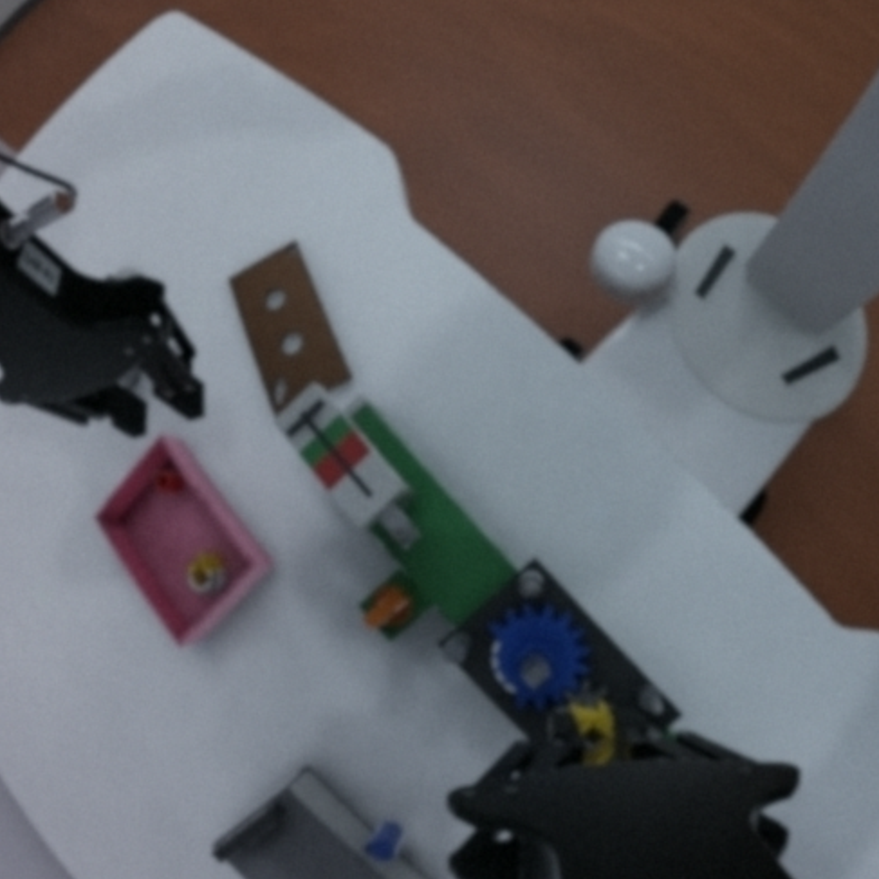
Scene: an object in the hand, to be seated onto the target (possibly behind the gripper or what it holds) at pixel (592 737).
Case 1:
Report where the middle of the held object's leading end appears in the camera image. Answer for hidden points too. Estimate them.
[588, 736]
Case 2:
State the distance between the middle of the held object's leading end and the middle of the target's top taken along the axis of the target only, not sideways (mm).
3.6 mm
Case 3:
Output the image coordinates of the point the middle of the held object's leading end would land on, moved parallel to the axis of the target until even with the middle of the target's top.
[587, 733]
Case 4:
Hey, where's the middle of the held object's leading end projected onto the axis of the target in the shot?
[593, 740]
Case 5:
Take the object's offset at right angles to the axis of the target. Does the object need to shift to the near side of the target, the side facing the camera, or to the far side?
far
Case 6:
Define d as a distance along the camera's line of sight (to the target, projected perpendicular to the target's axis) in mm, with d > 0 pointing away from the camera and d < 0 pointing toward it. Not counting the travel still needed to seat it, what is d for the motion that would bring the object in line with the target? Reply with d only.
2.2
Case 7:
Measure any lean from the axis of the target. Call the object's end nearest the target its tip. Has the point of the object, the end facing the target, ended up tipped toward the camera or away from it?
Away from it
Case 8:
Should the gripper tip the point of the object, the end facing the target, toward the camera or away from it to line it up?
Toward the camera
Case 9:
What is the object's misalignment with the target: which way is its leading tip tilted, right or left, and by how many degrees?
Left, 5.6 degrees
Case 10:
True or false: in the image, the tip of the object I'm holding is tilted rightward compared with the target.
False
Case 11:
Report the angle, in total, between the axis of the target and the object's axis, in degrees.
11.0°
